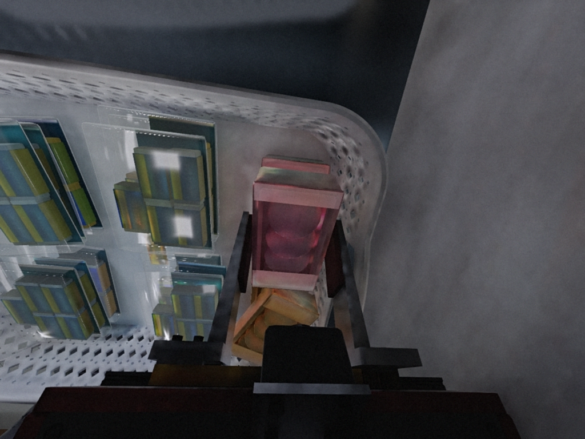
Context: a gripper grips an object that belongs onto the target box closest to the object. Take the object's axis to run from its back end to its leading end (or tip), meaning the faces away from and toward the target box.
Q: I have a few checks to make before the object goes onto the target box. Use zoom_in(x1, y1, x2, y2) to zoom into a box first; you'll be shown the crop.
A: zoom_in(180, 90, 400, 310)
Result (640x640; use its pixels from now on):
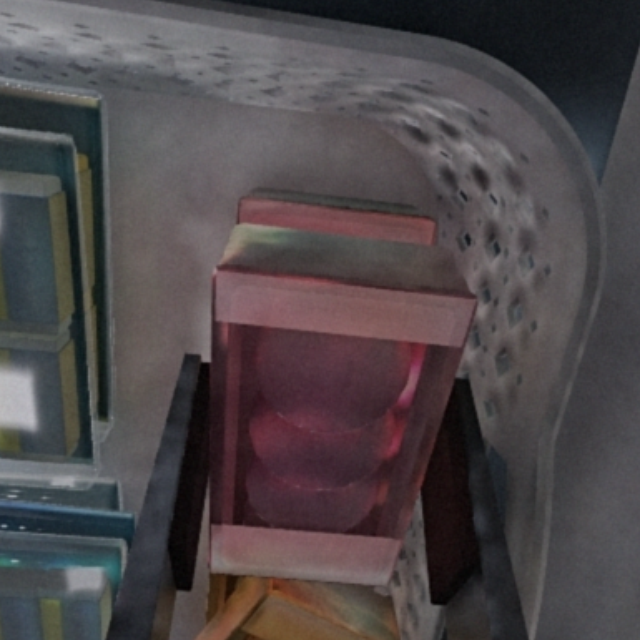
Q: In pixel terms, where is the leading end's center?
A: (320, 399)
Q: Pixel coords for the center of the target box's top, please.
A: (318, 376)
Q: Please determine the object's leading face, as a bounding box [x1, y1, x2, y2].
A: [221, 221, 456, 522]
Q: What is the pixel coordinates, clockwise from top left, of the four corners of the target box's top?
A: (235, 193), (441, 217), (382, 517), (219, 504)
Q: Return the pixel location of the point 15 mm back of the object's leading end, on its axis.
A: (319, 440)
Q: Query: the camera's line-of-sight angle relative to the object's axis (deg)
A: 39
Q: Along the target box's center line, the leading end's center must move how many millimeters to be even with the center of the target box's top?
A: 14.1 mm
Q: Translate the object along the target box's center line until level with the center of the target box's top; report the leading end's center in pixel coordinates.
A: (319, 375)
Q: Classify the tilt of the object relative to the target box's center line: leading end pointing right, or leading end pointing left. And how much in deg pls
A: 1° right
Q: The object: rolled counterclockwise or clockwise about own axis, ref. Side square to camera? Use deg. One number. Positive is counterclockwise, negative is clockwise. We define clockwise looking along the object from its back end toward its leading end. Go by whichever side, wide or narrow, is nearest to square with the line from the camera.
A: -6
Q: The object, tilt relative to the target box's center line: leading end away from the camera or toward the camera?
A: Toward
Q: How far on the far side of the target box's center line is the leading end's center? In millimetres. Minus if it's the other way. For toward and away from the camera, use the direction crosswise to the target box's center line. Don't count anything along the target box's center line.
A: -0.2
